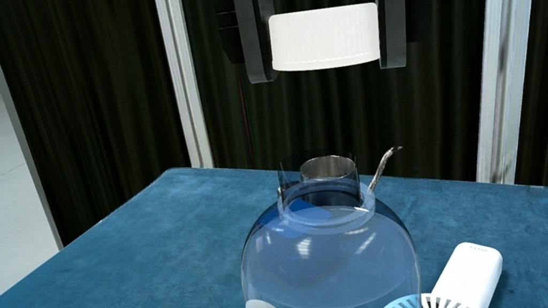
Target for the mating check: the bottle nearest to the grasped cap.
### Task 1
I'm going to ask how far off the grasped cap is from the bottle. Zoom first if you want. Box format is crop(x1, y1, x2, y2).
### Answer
crop(190, 0, 490, 300)
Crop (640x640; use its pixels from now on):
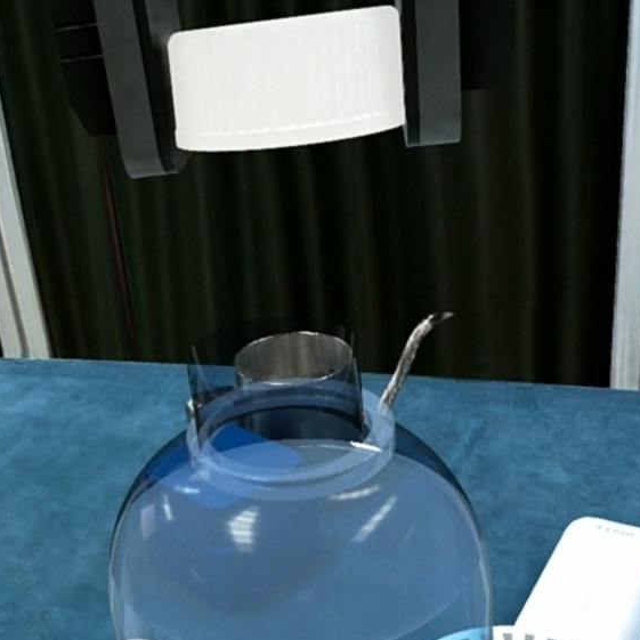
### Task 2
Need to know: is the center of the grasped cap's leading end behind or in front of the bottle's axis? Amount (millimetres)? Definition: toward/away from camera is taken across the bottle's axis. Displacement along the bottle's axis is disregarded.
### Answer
Behind, 4 mm
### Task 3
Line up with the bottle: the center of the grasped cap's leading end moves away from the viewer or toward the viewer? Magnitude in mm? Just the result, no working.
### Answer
Toward, 4 mm
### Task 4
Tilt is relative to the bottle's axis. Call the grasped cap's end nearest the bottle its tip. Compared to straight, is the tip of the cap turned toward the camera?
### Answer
Yes
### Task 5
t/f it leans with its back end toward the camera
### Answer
false
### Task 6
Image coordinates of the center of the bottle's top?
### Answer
(288, 423)
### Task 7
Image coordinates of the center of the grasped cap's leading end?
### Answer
(290, 131)
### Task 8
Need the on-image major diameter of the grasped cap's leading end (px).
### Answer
234 px
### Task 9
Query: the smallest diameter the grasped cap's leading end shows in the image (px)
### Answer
26 px
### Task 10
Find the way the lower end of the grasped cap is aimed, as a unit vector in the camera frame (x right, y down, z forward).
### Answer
[0.12, 0.95, 0.29]
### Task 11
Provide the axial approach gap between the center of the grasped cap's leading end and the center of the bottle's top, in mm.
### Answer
43 mm
